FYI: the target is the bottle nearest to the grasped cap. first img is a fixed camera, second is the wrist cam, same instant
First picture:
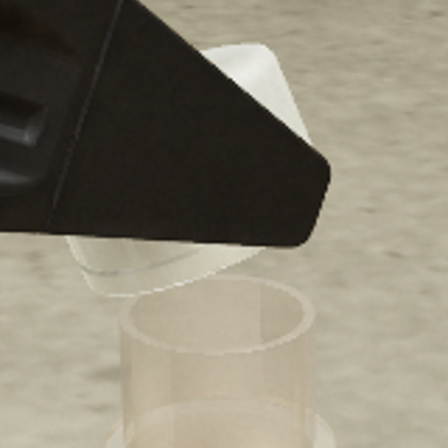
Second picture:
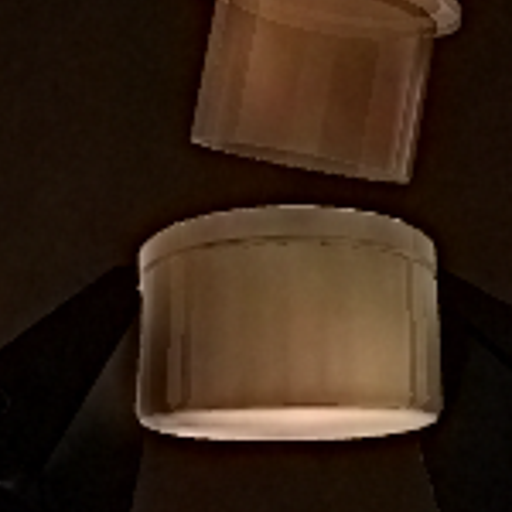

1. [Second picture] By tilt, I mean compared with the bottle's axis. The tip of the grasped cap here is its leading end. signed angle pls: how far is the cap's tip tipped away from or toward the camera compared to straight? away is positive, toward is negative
+19°
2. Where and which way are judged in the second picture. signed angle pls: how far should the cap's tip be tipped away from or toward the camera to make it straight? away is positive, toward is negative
-19°
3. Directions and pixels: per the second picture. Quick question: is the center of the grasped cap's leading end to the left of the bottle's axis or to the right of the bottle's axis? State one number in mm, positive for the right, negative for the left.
0.5
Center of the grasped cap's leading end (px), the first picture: (209, 235)
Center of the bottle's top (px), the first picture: (217, 312)
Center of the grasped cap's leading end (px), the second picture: (287, 254)
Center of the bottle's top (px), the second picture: (300, 161)
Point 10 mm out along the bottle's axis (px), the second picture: (283, 250)
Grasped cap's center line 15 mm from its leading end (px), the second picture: (289, 390)
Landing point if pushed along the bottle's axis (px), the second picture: (304, 161)
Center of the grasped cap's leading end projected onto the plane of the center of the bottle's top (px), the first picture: (211, 311)
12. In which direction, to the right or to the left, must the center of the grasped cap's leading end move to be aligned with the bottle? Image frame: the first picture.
Right
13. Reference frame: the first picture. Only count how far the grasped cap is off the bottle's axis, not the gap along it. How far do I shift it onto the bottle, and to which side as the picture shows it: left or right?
0.8 mm to the right
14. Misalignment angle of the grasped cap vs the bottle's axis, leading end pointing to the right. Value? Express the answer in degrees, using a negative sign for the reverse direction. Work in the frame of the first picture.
21
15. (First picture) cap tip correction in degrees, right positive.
-21
